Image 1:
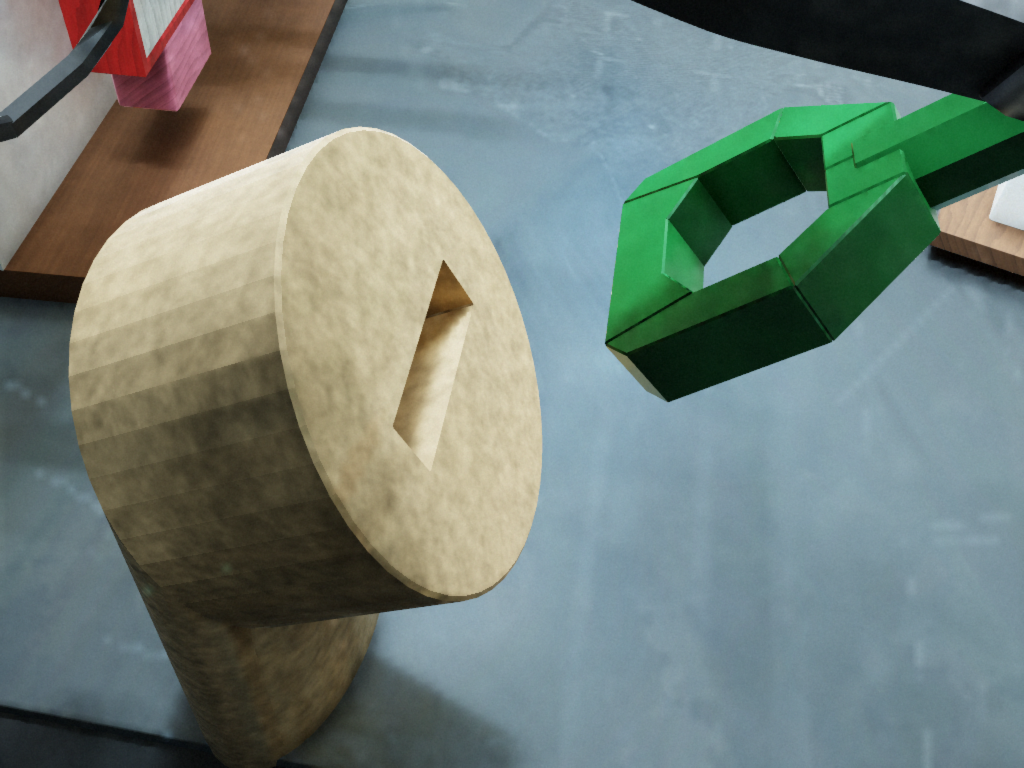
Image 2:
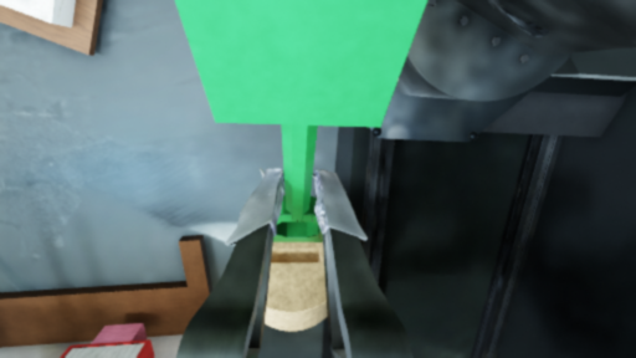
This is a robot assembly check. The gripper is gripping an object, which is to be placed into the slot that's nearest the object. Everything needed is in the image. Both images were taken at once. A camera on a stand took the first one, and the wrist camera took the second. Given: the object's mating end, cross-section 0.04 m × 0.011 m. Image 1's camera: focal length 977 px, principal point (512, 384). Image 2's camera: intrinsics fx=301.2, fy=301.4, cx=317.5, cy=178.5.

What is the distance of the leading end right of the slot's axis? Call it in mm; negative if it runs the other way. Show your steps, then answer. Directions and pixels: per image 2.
Leading end at (297, 234), slot at (293, 255)
Gap along the axis ≈ 38.8 mm
Pushed straight in, it lands at (296, 261)
Its miss has a component of 3.7 px right
Scale that way ≈ 1.35 px/mm
Offset = 3.7 / 1.35 = 2.7 mm
Answer: 2.7
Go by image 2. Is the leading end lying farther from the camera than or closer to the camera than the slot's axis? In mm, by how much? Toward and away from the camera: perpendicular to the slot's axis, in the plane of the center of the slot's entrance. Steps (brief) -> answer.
Image 2: leading end at (297, 234), slot at (293, 255)
Image 1: leading end at (633, 292), slot at (437, 359)
Let g be the gap along the axis, d the offset away from image 2's camera, and s the offset to the right in image 2
s ≈ 2.8 mm
In image 2 it looks 13.3 mm out along the axis: 0.46 g + 0.89 d - 0.01 s = 13.3
In image 1 it looks 31.3 mm out along the axis: 0.87 g + 0.32 d - 0.37 s = 31.3
Solving: g = 39.1 mm, d = -5.2 mm
Answer: Closer, 5.2 mm
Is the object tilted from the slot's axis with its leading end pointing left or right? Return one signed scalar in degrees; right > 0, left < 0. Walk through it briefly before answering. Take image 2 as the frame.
Leading end at (297, 234)
50 mm back along its center line: (297, 198)
If it were straight, that would be at (297, 183)
The difference has a component of 0.3 px right
At about 1.96 px/mm, that's 0.3 / 1.96 = 0.2 mm
Its rear end leans asin(0.2 / 50) = 0° that way
Answer: 0
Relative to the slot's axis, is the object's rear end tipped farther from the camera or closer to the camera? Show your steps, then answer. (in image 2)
If it were straight, the object would be seen about 31° from end-on
It's seen about 20° from end-on
Its rear end leans 31 - 20 = 11° closer to the camera, so its leading end points farther from the camera
Answer: Closer
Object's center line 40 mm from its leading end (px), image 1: (893, 176)
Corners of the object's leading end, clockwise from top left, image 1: (622, 198), (658, 244), (645, 399), (602, 351)
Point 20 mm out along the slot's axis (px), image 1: (539, 332)
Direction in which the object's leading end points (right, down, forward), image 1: [-0.78, 0.33, 0.54]
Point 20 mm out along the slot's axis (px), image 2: (292, 241)
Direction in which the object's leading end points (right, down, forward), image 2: [-0.07, 0.51, 0.86]
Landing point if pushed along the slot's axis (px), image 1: (418, 350)
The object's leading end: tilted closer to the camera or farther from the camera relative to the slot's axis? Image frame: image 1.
Farther
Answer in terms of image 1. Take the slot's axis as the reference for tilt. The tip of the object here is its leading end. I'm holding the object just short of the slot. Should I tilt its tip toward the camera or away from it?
Toward the camera.
